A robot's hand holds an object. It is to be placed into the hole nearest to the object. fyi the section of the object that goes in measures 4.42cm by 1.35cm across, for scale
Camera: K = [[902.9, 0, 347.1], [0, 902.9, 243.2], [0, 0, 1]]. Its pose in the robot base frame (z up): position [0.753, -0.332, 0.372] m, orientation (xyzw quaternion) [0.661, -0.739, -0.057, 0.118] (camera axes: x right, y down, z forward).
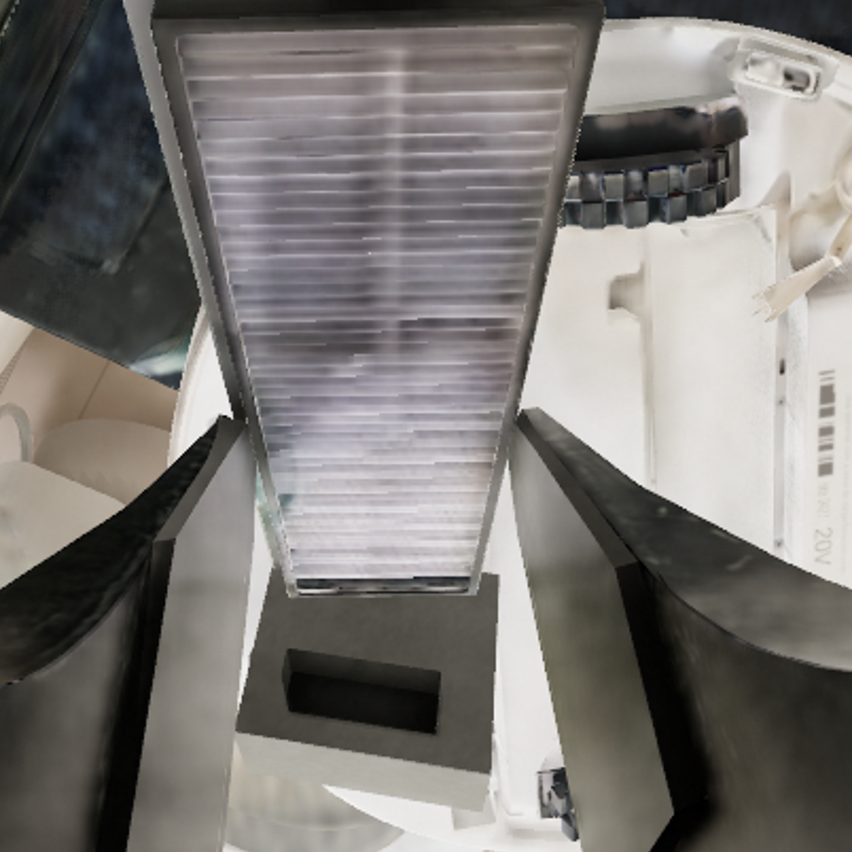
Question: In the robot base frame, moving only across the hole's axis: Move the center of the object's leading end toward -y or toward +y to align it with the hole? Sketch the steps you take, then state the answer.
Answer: Move to the right ≈ -5.3 mm, along [-0.05, -1.00, 0.08]
Move away from the viewer ≈ 11.1 mm, along [0.50, -0.09, -0.86]
y: -5.3 × -1.0 + 11.1 × -0.09 = 4.3 mm
Answer: +y
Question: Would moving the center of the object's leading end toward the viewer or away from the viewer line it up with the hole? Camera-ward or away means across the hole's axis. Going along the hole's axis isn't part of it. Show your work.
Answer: Leading end at [372, 568], hole at [358, 690]
Gap along the axis ≈ 103.1 mm
Pushed straight in, it lands at [378, 728]
Its miss has a component of 39.2 px toward the viewer
Scale that way ≈ 3.53 px/mm
Offset = 39.2 / 3.53 = 11.1 mm
Answer: away
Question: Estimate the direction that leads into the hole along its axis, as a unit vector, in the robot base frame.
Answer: [-0.87, 0.00, -0.50]
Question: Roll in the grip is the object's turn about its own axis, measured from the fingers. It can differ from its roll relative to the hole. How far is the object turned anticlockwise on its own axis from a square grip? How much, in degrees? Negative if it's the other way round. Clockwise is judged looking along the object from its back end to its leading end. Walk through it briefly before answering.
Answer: Across its leading end, its midline runs from [272, 569] to [473, 566]
Square in the fingers, that would run from [272, 571] to [473, 564]
So it's rolled about 1° clockwise
Answer: -1
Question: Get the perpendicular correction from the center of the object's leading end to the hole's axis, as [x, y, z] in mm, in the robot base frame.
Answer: [5.8, 4.2, -10.0]
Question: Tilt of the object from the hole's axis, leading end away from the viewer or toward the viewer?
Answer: away
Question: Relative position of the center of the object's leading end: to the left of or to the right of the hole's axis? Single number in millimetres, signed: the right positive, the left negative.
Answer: +5.3
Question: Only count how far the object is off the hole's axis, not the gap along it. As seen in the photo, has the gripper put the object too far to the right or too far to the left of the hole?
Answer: It has put it too far to the right.
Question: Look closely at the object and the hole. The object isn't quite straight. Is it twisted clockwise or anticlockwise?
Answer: anticlockwise
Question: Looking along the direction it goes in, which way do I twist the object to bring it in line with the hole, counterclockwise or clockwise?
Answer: Twist it 9° clockwise.
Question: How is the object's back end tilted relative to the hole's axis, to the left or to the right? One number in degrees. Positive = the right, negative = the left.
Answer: 0
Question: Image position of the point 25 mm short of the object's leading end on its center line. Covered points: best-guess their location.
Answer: [371, 520]
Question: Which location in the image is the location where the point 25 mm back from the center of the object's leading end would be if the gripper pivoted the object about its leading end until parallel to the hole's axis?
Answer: [370, 510]
